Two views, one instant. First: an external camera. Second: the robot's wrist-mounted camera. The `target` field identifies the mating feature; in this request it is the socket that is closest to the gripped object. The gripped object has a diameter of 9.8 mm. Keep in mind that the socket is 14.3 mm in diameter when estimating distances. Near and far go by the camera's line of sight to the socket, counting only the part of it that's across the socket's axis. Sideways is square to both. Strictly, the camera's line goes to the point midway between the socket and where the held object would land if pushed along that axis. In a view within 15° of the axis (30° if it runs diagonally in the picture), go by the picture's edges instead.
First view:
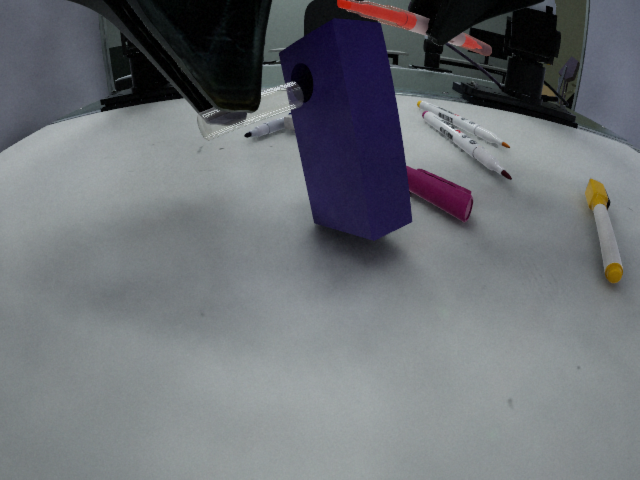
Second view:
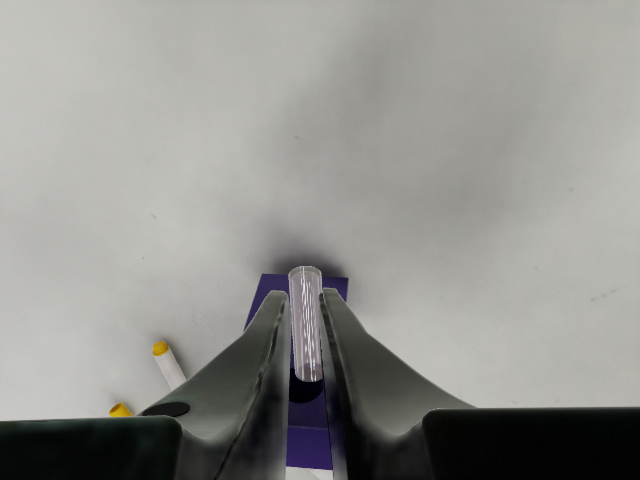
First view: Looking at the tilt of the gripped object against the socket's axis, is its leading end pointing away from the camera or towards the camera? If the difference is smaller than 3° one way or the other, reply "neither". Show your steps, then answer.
If it were straight, the gripped object would be seen about 59° from end-on
It's seen about 57° from end-on
Its rear end leans 59 - 57 = 2° towards the camera, so its leading end points away from the camera
=> neither

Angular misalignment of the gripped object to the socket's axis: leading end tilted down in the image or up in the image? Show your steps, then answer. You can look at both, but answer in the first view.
Leading end at (294, 94)
30 mm back along its center line: (217, 121)
If it were straight, that would be at (212, 109)
The difference has a component of 12.6 px down in the image
At about 3.15 px/mm, that's 12.6 / 3.15 = 4.0 mm
Its rear end leans asin(4.0 / 30) = 8° that way, so its leading end points up in the image
=> up

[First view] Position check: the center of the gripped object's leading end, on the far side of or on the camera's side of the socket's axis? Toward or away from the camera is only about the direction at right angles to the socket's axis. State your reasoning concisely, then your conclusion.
The first view: leading end at (294, 94), socket at (301, 82)
The second view: leading end at (310, 371), socket at (300, 383)
Let g be the gap along the axis, d the offset away from the first view's camera, and s the offset downward in the first view
s ≈ 3.9 mm
In the first view it looks 2.7 mm out along the axis: 0.85 g + 0.53 d - 0.01 s = 2.7
In the second view it looks 3.4 mm across the axis (right is positive): 0.95 d + 0.32 s = 3.4
Solving: g = 1.8 mm, d = 2.3 mm
=> far side
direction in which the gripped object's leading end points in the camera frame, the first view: [0.76, -0.48, 0.44]
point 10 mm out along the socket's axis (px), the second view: (299, 361)
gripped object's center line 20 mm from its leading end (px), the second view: (307, 317)
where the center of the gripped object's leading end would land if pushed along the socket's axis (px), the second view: (311, 375)
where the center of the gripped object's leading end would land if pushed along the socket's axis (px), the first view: (299, 94)
